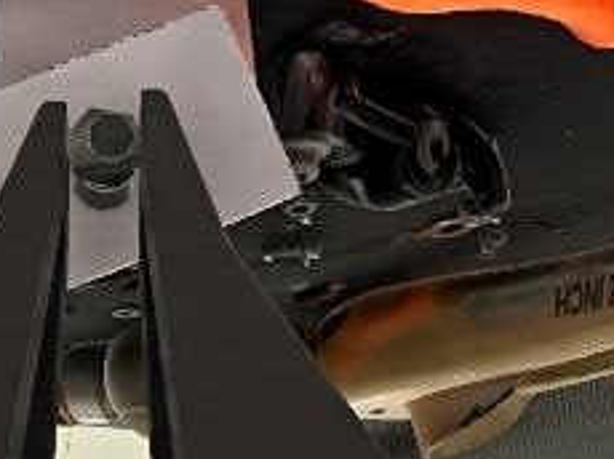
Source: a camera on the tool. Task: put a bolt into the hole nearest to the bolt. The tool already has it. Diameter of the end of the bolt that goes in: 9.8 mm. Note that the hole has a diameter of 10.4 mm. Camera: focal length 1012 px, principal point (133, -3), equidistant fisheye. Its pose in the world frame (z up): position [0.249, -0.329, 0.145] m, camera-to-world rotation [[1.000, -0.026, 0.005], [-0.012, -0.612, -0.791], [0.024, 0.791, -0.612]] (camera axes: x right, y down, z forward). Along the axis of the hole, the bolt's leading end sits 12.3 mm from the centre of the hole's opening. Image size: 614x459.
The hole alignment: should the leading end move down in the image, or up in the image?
down

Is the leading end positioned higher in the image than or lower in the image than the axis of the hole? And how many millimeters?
higher, 1.7 mm

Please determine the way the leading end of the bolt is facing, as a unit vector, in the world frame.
[-0.05, -0.92, -0.38]

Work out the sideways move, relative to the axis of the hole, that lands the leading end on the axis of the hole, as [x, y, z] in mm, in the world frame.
[-0.2, -0.6, 1.5]

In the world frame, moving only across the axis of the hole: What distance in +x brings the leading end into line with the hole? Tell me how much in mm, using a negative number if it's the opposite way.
-0.2

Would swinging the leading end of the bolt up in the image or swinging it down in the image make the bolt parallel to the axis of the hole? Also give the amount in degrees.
down, 1°

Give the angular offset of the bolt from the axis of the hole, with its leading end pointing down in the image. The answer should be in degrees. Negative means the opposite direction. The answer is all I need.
-1

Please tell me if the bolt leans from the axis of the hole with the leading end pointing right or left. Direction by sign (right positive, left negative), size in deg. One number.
0
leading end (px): (105, 162)
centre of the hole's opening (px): (103, 180)
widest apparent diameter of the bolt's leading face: 62 px
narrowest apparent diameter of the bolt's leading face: 60 px
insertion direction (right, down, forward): [-0.04, 0.27, 0.96]
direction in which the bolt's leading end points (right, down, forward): [-0.05, 0.26, 0.96]
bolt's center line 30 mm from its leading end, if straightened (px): (109, 134)
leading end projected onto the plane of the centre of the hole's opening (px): (104, 170)
